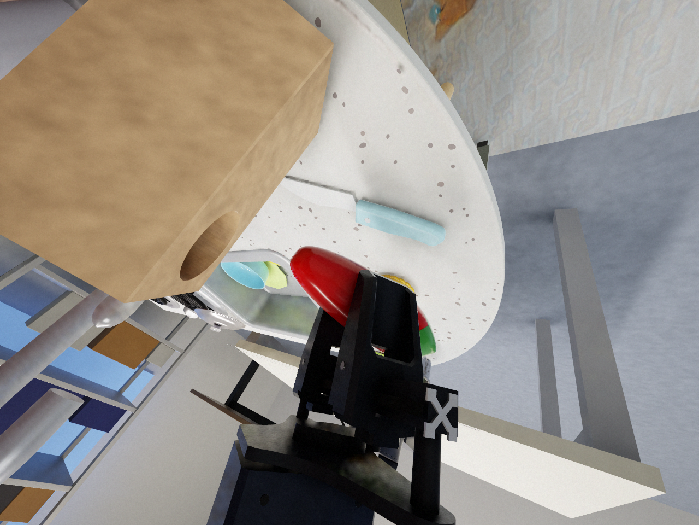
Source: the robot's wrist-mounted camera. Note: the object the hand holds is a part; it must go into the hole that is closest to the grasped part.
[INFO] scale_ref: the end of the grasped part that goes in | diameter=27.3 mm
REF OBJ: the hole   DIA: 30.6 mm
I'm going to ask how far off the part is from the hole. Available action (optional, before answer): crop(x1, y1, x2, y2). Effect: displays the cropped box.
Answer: crop(80, 0, 500, 420)
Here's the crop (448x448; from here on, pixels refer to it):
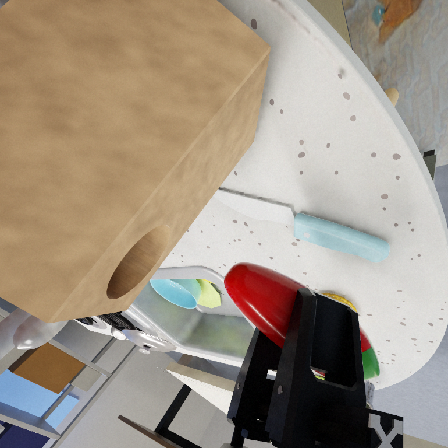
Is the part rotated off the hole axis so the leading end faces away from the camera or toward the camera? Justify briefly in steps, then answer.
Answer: If it were straight, the part would be seen about 88° from end-on
It's seen about 94° from end-on
Its back end leans 94 - 88 = 6° away from the camera, so its leading end points toward the camera
Answer: toward
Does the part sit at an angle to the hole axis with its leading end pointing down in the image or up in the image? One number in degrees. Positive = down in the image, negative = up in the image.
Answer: -1
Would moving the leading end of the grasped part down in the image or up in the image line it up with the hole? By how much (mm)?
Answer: down, 14.6 mm
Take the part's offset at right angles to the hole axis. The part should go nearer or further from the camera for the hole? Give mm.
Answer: Nearer, 10.4 mm.
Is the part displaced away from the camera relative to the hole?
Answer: Yes
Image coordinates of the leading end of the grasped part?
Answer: (228, 270)
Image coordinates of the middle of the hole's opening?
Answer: (141, 261)
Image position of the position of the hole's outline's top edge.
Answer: (168, 226)
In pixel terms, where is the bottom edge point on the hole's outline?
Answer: (113, 299)
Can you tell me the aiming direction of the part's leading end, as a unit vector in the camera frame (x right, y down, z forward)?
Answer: [-0.78, -0.57, -0.27]
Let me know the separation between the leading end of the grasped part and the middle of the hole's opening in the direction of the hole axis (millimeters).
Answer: 25.2 mm
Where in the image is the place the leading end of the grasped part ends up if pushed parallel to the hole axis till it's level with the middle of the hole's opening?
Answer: (173, 234)
